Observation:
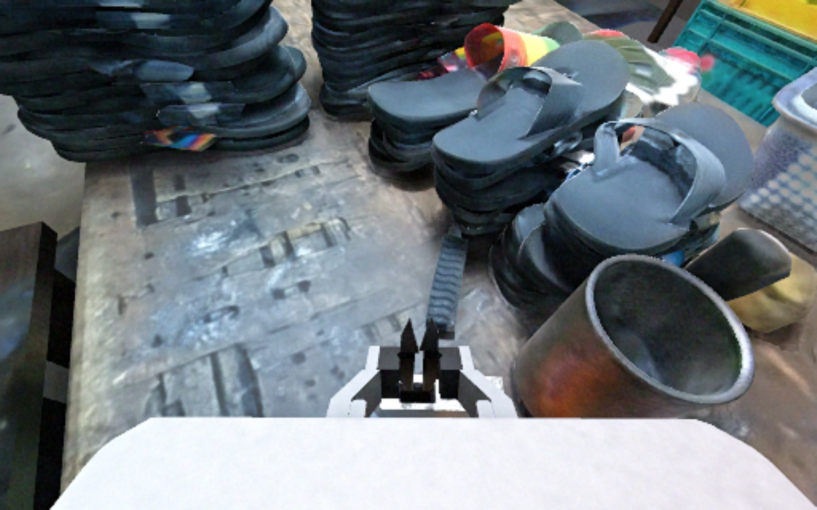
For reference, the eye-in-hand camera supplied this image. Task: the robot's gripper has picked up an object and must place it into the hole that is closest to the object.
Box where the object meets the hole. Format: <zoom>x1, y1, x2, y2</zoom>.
<zoom>300, 290, 460, 450</zoom>
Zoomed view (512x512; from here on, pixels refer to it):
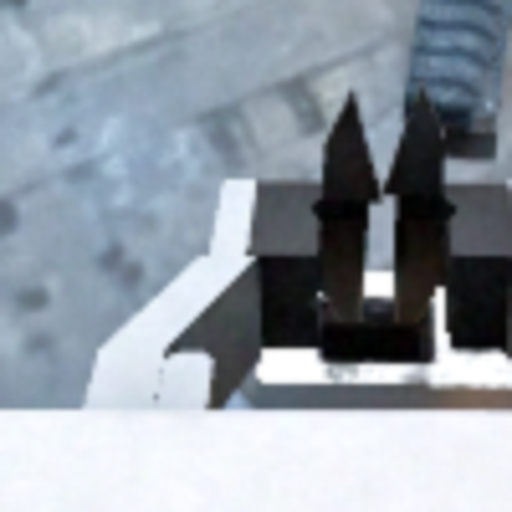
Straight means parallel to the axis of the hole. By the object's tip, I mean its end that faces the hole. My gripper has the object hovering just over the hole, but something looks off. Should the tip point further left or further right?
Further left.
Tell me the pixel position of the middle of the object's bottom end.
(377, 314)
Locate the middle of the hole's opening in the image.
(377, 329)
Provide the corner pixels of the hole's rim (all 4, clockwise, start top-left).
(321, 297), (431, 299), (434, 363), (320, 360)
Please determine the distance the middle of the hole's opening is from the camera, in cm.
23.3 cm
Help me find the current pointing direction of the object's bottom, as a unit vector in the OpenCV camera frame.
[0.01, 0.58, 0.82]
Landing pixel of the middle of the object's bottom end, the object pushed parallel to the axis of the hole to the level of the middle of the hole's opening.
(375, 317)
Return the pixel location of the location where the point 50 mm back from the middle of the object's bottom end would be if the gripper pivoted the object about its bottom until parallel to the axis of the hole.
(406, 234)
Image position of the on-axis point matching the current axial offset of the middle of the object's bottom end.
(378, 326)
